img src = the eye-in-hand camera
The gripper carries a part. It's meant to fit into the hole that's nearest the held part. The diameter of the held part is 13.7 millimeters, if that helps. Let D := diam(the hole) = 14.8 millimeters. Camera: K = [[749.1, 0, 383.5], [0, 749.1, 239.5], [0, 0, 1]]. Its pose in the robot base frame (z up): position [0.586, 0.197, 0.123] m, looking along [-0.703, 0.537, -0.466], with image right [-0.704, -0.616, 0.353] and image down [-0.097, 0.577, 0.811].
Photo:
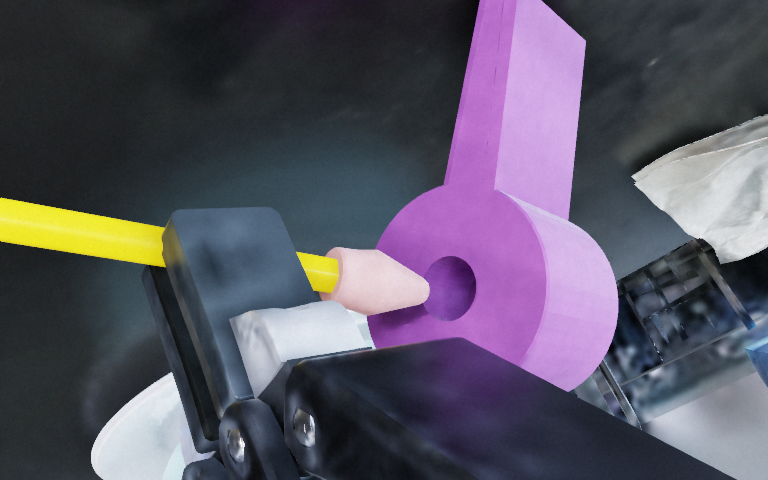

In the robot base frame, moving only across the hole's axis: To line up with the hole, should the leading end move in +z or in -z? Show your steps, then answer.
Move down in the image ≈ -1.7 mm, along [0.09, 0.66, 0.74]
Move away from the camera ≈ 0.6 mm, along [0.10, 0.74, -0.67]
z: -1.7 × 0.74 + 0.6 × -0.67 = -1.7 mm
=> -z
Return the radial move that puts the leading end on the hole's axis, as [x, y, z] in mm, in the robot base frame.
[-0.1, -0.7, -1.7]
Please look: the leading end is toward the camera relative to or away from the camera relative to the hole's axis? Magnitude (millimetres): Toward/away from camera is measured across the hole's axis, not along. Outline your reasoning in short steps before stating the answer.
Leading end at [423, 291], hole at [447, 288]
Gap along the axis ≈ 9.9 mm
Pushed straight in, it lands at [448, 296]
Its miss has a component of 2.4 px toward the camera
Scale that way ≈ 3.71 px/mm
Offset = 2.4 / 3.71 = 0.6 mm
=> 0.6 mm toward
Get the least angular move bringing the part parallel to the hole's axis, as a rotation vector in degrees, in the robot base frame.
[-2, -13, -17]
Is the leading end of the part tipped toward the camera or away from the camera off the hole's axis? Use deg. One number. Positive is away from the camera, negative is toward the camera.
-21
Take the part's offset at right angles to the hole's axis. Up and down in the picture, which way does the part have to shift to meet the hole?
Up
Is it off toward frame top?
No
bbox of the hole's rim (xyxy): [421, 256, 476, 321]
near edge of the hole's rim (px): [475, 294]
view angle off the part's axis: 58°
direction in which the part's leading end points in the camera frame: [0.86, 0.17, 0.48]
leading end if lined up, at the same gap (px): [422, 282]
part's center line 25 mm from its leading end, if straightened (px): [346, 275]
